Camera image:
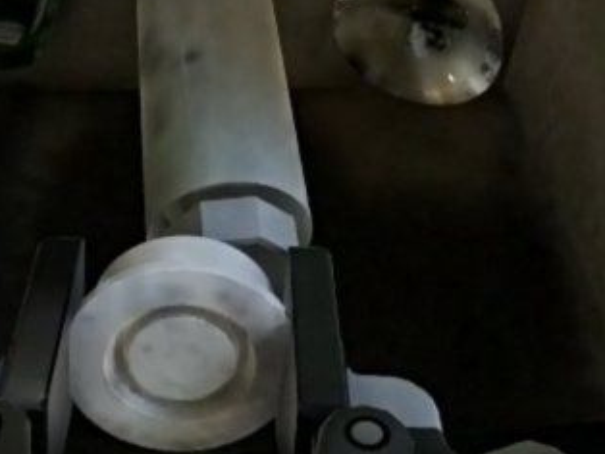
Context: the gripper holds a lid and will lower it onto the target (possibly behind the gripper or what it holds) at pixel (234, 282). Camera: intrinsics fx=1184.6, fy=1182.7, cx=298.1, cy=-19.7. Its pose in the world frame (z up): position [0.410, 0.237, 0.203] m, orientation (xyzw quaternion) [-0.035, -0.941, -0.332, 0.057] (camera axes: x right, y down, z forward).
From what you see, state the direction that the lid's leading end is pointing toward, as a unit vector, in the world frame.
[-0.08, 0.24, -0.97]
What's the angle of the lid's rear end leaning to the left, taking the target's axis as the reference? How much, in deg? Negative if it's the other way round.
5
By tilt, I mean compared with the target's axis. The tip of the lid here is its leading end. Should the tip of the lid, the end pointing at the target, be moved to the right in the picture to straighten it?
No
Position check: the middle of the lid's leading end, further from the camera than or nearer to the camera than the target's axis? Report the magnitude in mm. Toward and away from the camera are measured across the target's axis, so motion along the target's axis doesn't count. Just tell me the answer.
3.0 mm nearer
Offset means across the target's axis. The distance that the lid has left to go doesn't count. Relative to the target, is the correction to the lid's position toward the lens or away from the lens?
Away from the lens
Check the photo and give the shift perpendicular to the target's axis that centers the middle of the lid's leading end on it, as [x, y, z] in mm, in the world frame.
[-8.2, 3.2, 0.0]
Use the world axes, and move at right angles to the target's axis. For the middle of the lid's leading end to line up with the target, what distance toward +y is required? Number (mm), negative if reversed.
3.2
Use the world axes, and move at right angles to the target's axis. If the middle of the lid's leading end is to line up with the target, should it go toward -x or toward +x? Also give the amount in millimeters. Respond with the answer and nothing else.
8.2 mm -x
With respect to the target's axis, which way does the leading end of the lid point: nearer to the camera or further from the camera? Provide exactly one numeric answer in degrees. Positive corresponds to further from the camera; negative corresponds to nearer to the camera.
14
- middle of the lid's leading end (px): [184, 308]
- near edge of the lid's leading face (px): [178, 234]
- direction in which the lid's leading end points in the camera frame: [-0.04, -0.43, 0.90]
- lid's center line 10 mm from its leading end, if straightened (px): [188, 364]
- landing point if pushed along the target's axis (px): [182, 276]
